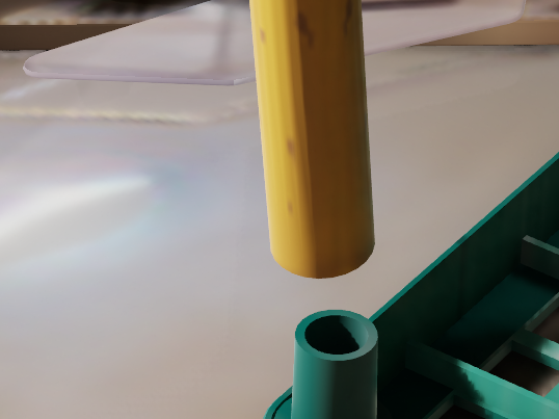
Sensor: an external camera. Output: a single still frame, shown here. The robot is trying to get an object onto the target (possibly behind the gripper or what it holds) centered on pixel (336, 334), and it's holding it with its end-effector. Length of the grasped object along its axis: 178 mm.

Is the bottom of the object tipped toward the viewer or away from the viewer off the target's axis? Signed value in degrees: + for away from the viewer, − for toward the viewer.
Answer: 5
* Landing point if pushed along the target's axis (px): (320, 311)
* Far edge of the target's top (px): (337, 309)
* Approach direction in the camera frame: [-0.05, 0.78, 0.62]
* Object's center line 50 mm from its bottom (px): (307, 32)
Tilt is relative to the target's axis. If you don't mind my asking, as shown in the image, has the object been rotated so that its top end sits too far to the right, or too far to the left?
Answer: Its top end sits 4° too far to the left.
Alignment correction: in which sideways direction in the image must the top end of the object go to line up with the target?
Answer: Right
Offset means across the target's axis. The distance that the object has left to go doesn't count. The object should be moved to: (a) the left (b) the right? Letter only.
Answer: b
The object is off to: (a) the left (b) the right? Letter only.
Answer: a
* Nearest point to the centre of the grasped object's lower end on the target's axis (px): (338, 266)
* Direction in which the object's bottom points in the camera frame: [0.02, 0.72, 0.69]
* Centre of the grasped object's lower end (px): (322, 243)
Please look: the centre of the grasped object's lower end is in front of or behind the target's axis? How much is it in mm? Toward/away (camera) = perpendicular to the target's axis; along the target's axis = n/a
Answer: Behind, 7.1 mm
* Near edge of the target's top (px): (335, 360)
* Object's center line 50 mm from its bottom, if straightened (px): (328, 17)
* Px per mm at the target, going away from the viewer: 3.3
